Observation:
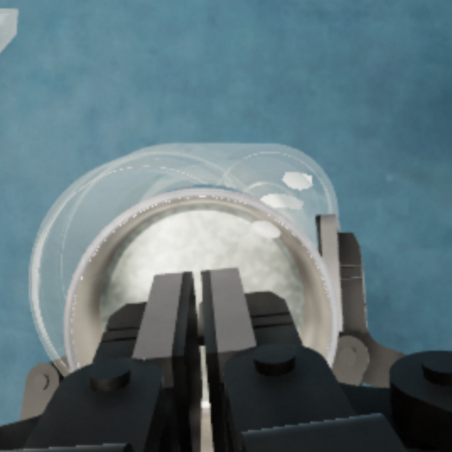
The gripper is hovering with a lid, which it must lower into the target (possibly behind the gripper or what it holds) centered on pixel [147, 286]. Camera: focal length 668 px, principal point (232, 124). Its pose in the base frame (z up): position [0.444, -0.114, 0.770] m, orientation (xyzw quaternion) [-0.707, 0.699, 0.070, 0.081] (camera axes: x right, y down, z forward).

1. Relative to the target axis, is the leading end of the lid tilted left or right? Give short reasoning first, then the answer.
Leading end at (203, 293)
30 mm back along its center line: (201, 341)
If it were straight, that would be at (158, 333)
The difference has a component of 41.2 px right
At about 5.59 px/mm, that's 41.2 / 5.59 = 7.4 mm
Its back end leans asin(7.4 / 30) = 14° that way, so its leading end points left
Final answer: left
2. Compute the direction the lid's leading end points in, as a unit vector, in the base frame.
[0.04, 0.25, -0.97]
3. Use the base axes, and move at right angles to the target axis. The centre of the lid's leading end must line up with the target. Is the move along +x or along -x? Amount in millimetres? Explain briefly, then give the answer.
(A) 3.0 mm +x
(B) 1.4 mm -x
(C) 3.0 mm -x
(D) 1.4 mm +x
Move right ≈ -15.7 mm, along [0.01, -1.00, 0.00]
Move toward the bottom of the picture ≈ 1.2 mm, along [-1.00, -0.01, 0.00]
x: -15.7 × 0.01 + 1.2 × -1.0 = -1.4 mm
Final answer: B
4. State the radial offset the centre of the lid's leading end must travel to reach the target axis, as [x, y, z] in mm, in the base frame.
[-1.4, 15.7, 0.0]
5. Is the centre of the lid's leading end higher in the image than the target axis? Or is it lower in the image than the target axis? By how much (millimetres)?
higher, 1.2 mm
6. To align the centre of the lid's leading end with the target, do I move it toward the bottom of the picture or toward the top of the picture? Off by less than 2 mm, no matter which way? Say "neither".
neither
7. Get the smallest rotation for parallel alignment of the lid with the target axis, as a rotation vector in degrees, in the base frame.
[-14, 2, 0]
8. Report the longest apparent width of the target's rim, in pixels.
235 px
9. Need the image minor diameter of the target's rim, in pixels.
216 px
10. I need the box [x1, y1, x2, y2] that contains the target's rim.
[41, 171, 260, 403]
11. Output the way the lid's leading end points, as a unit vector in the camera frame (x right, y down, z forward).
[-0.03, -0.02, 1.00]
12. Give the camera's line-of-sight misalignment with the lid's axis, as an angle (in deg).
16°
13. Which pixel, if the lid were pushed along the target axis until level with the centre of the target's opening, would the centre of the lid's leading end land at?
(212, 284)
